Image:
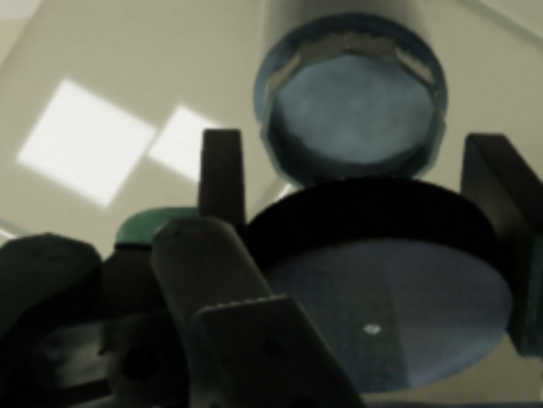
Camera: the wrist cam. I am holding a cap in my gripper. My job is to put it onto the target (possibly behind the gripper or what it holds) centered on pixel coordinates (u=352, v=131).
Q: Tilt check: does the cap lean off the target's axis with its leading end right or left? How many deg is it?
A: left, 2°

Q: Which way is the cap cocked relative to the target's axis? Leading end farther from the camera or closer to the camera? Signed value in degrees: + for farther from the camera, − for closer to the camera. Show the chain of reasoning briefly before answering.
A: If it were straight, the cap would be seen about 40° from end-on
It's seen about 56° from end-on
Its back end leans 56 - 40 = 16° farther from the camera, so its leading end points closer to the camera
Answer: -16

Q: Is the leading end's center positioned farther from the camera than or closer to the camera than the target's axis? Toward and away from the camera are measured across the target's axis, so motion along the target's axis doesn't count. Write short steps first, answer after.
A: Leading end at (363,259), target at (352,131)
Gap along the axis ≈ 38.5 mm
Pushed straight on, it lands at (351,134)
Its miss has a component of 3.3 px farther from the camera
Scale that way ≈ 4.12 px/mm
Offset = 3.3 / 4.12 = 0.8 mm
Answer: farther

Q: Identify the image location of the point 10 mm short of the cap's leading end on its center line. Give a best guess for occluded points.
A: (371,313)

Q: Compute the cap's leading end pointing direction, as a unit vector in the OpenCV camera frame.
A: [0.00, -0.63, 0.78]

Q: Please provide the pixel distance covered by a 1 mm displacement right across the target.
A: 4.9
